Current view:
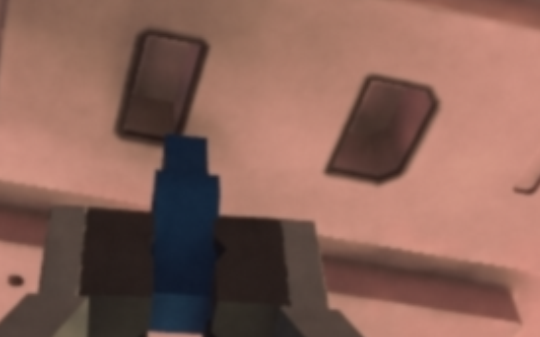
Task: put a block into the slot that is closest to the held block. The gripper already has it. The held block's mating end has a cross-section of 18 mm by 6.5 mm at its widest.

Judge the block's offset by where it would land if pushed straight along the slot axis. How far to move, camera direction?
10 mm toward the camera.

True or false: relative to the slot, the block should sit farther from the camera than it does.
False

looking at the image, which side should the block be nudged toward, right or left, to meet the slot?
left

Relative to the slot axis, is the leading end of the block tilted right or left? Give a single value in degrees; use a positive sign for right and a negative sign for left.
-1

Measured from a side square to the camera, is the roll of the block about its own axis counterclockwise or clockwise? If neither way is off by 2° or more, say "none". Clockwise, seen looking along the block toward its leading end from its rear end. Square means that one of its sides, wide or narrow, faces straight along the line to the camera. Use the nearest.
clockwise

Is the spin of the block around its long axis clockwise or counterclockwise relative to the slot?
counterclockwise

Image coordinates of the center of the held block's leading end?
(180, 174)

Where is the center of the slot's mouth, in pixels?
(160, 91)

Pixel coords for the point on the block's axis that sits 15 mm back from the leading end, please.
(180, 251)

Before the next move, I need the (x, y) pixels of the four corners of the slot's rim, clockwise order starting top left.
(146, 34), (202, 45), (173, 143), (122, 134)

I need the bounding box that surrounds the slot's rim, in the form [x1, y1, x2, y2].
[122, 34, 202, 143]

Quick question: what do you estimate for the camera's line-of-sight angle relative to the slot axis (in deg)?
38

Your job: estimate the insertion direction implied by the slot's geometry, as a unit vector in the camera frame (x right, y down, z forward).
[0.00, -0.66, 0.75]

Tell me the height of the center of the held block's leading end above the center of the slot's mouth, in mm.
8

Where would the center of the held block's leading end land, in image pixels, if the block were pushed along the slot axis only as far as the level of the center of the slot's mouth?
(181, 139)

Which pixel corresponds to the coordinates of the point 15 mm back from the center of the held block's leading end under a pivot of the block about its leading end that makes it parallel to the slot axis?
(180, 246)
